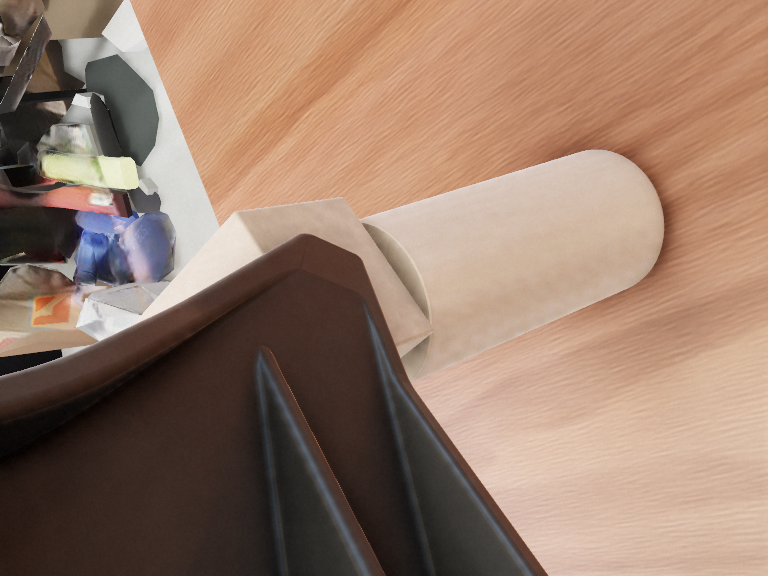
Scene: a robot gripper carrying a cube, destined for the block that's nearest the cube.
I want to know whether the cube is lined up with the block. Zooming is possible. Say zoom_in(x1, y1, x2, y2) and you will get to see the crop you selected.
zoom_in(170, 160, 470, 460)
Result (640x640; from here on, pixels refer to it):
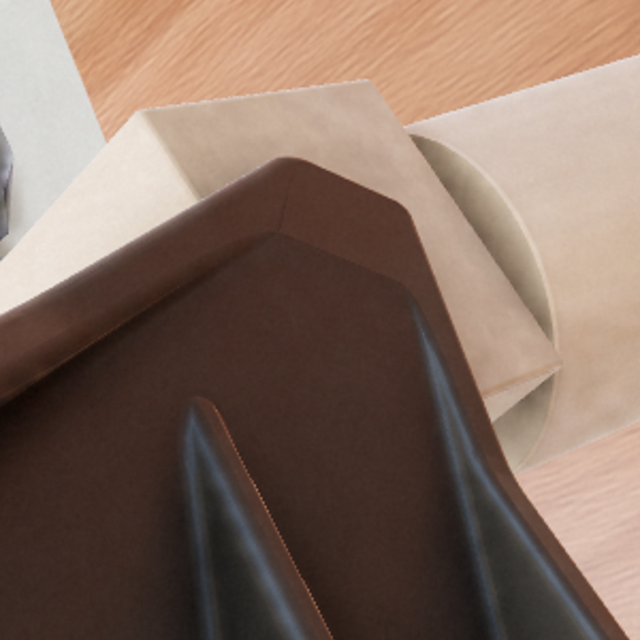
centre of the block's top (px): x=423, y=313
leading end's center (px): x=354, y=319
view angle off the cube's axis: 37.5°
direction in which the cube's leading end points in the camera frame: [0.53, -0.17, 0.83]
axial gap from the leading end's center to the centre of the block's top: 5.1 mm
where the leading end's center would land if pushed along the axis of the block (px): x=400, y=304

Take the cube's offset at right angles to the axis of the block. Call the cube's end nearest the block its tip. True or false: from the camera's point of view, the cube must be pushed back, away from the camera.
False

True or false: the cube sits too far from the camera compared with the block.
True

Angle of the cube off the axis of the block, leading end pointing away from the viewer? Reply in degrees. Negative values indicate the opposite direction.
16.0

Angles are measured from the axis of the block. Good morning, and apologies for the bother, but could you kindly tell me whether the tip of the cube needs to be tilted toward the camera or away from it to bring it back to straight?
Toward

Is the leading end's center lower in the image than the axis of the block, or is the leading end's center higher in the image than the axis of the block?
higher

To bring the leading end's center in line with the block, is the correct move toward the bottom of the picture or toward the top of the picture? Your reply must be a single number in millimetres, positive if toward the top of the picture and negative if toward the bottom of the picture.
-1.3

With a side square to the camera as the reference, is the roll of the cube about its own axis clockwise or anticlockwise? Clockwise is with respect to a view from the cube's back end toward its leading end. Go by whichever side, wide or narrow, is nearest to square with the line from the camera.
anticlockwise
